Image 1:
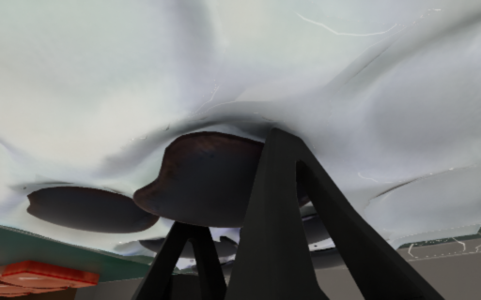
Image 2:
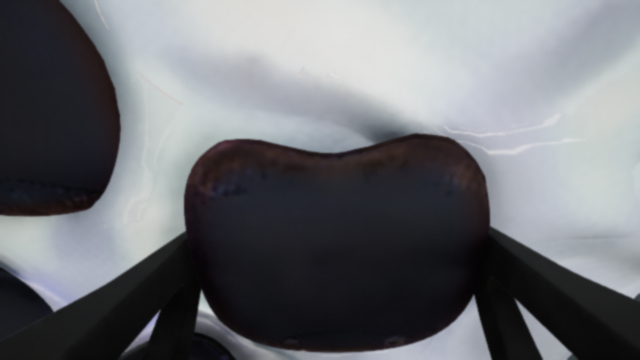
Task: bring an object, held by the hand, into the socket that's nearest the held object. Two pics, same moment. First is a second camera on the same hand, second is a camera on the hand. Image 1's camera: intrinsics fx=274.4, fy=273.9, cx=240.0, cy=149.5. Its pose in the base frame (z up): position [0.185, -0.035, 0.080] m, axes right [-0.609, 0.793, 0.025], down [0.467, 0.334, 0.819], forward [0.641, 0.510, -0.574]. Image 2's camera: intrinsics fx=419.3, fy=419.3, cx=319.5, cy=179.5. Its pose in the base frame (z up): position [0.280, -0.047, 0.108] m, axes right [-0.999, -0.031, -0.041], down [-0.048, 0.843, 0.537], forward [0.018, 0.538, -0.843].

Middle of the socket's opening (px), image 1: (234, 178)
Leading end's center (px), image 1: (226, 190)
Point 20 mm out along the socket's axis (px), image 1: (235, 216)
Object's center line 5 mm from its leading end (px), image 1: (227, 200)
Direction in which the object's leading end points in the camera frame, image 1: [-0.05, -0.82, 0.57]
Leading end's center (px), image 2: (333, 253)
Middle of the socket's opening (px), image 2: (316, 248)
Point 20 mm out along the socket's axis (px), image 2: (312, 299)
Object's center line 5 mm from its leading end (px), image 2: (333, 266)
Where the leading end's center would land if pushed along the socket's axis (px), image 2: (334, 227)
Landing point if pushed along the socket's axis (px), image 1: (227, 169)
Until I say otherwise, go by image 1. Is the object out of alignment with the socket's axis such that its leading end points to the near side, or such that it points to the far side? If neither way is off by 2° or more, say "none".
none
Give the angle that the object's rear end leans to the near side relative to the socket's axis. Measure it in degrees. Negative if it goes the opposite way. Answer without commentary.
0
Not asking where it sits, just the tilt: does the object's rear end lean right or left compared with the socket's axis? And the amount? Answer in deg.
Right, 2°
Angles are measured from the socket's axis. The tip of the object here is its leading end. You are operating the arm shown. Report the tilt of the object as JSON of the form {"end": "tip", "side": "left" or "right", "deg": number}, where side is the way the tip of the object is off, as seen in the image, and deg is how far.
{"end": "tip", "side": "left", "deg": 2}
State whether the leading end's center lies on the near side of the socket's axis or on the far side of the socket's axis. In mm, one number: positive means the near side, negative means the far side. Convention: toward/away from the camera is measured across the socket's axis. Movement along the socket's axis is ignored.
8.9
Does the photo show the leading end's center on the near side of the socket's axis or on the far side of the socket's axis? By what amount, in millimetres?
Near side, 8.9 mm
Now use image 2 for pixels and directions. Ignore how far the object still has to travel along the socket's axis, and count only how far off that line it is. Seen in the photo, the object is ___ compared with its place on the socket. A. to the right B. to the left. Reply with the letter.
A
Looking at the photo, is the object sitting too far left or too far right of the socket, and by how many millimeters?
Too far right, 5.1 mm
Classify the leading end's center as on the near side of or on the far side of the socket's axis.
Near side
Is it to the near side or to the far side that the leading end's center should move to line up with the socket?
Far side
